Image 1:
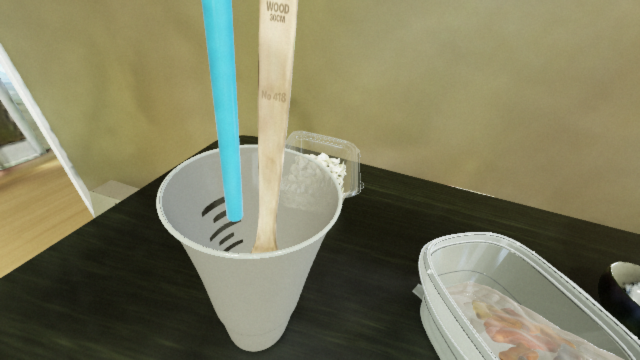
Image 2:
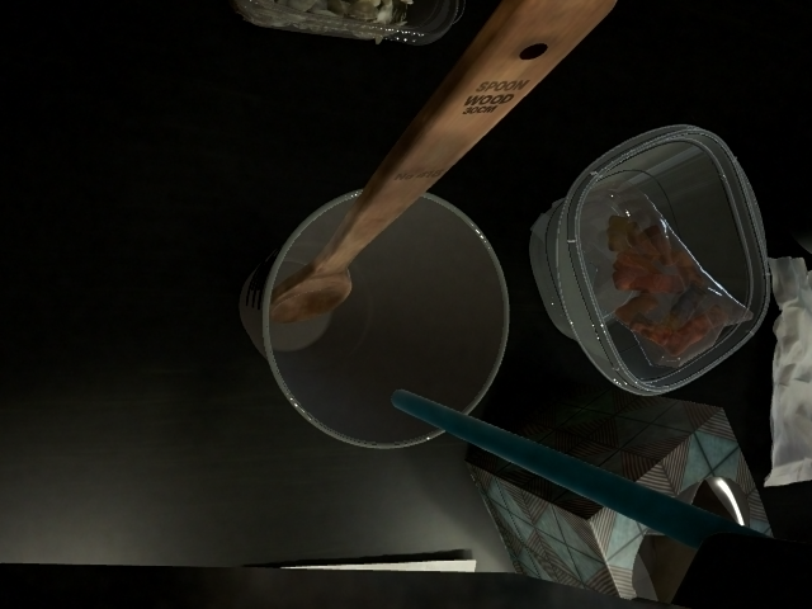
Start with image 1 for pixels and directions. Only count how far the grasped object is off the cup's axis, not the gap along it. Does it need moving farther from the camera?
Yes.
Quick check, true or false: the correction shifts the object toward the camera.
False
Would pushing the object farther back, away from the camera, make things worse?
No
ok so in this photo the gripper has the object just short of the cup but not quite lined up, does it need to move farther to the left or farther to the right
farther to the right
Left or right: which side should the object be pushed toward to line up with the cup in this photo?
right
